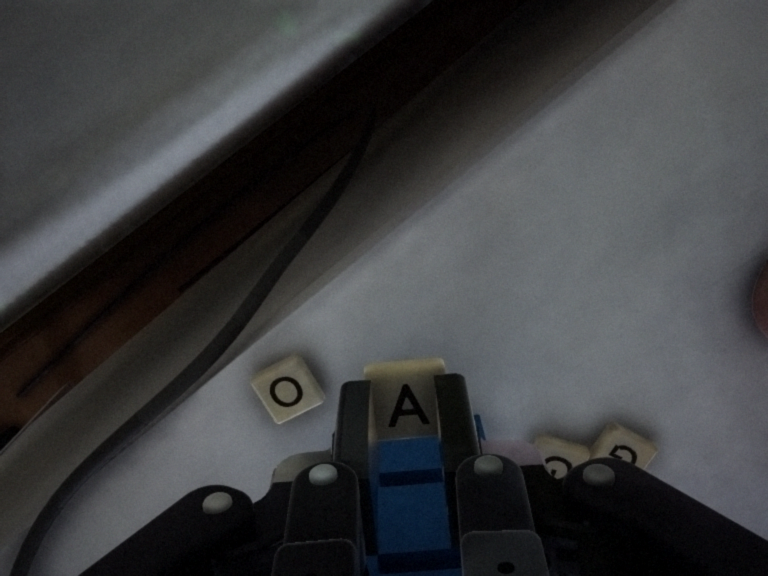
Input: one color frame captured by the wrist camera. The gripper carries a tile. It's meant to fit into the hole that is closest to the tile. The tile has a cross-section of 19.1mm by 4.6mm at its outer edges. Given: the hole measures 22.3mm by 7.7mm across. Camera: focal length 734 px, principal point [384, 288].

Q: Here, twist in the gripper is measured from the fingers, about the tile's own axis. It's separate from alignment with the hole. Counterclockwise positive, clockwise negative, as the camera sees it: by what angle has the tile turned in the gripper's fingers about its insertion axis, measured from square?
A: 2°
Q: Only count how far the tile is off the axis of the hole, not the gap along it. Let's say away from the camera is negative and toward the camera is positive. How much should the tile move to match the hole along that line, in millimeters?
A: +3.9 mm
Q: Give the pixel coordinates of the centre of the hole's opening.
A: [421, 560]
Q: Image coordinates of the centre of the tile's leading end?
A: [410, 435]
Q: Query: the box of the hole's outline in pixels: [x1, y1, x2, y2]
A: [377, 547, 466, 574]
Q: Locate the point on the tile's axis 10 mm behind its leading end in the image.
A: [406, 398]
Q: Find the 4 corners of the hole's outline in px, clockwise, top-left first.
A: [377, 554], [463, 547], [466, 567], [377, 574]
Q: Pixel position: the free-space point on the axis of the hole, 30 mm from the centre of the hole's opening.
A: [411, 457]
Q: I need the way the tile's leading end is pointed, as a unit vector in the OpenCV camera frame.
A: [0.09, 0.95, 0.31]
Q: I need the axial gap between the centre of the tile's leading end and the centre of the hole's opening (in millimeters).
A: 33.6
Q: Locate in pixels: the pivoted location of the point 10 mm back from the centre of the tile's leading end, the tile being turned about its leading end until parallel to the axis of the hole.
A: [406, 398]
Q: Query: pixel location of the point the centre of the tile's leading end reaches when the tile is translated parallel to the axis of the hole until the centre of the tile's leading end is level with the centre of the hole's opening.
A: [421, 550]
